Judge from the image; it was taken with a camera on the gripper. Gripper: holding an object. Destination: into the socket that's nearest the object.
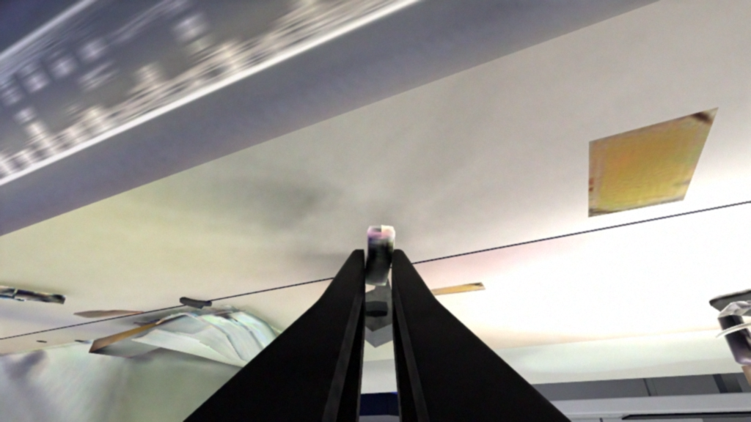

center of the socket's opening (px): (375, 308)
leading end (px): (375, 279)
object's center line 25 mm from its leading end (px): (380, 234)
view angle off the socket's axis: 17 degrees
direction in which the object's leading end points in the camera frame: [-0.06, 0.63, 0.77]
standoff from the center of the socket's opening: 8.9 mm
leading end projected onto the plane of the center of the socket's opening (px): (376, 288)
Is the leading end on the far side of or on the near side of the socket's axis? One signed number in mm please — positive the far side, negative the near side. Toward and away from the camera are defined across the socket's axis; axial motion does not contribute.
+6.9
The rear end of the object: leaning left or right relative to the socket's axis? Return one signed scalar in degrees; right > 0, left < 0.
+6
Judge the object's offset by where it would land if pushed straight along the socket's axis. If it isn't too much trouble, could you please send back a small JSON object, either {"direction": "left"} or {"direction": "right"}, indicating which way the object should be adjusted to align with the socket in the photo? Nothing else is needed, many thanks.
{"direction": "left"}
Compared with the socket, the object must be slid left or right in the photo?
Left
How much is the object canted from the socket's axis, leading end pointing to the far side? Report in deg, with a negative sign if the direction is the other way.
-8
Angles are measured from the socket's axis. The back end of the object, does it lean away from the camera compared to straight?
Yes
